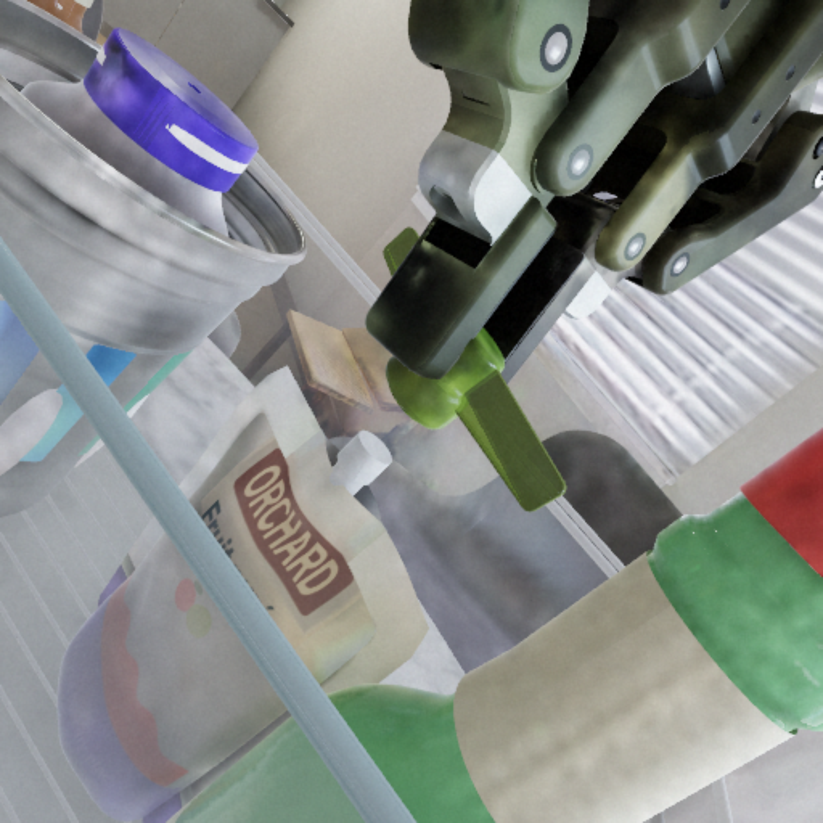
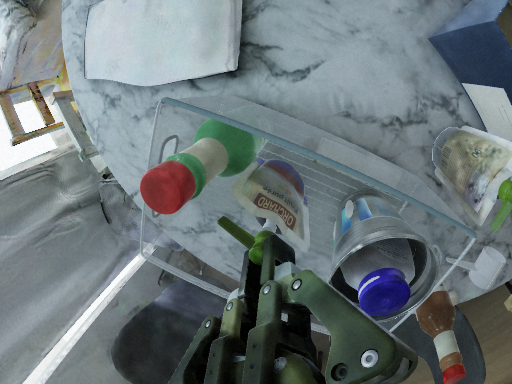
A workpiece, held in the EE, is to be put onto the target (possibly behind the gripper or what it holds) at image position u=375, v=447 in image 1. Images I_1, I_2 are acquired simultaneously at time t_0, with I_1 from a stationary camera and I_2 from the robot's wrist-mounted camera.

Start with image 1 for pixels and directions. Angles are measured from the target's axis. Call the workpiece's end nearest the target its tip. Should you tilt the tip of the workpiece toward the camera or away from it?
toward

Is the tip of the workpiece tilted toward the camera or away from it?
away

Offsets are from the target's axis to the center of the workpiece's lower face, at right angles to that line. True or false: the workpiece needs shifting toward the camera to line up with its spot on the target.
False

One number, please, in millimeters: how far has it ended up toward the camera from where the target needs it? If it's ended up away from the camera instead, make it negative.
+3.1 mm

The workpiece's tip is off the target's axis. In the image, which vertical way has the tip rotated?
Up

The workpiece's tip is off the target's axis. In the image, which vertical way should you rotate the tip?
Down

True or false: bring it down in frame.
True

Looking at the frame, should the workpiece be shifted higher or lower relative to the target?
Lower
